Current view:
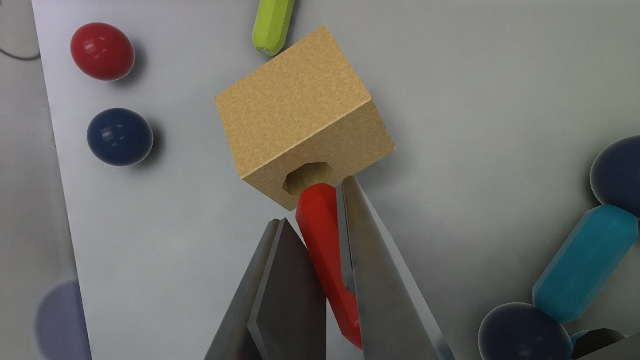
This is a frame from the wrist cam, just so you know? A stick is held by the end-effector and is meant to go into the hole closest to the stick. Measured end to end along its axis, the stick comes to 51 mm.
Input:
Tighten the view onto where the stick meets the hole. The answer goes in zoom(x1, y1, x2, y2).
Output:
zoom(230, 100, 400, 270)
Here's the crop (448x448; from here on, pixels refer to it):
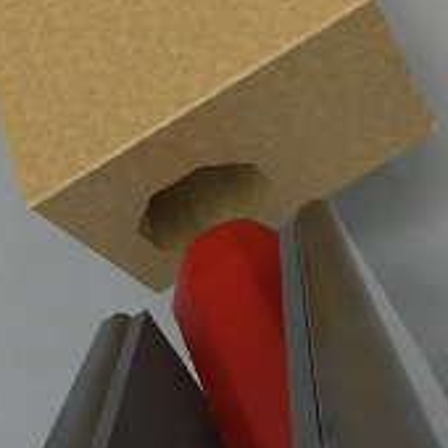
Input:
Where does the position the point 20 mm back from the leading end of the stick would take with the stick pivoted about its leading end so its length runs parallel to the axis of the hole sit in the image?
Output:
(282, 379)
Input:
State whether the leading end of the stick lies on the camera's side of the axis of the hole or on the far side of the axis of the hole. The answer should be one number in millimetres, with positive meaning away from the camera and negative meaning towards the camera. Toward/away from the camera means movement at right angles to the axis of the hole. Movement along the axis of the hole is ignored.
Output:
-3.9
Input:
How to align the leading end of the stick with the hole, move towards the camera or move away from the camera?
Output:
Away
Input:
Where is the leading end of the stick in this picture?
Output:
(222, 242)
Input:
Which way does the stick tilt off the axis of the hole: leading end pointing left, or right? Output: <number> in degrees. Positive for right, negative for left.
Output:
0
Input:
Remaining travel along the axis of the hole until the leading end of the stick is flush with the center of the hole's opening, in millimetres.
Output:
8.1 mm
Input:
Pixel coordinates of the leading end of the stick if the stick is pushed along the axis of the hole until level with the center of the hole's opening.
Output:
(200, 193)
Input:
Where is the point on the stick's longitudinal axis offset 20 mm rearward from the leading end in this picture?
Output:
(284, 382)
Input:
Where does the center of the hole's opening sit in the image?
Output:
(205, 208)
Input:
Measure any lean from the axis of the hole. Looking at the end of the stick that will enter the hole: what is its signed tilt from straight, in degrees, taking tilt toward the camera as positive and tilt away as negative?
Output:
4°
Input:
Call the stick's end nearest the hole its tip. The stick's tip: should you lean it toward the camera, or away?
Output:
away
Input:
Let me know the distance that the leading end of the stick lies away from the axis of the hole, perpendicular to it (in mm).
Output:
3.9 mm
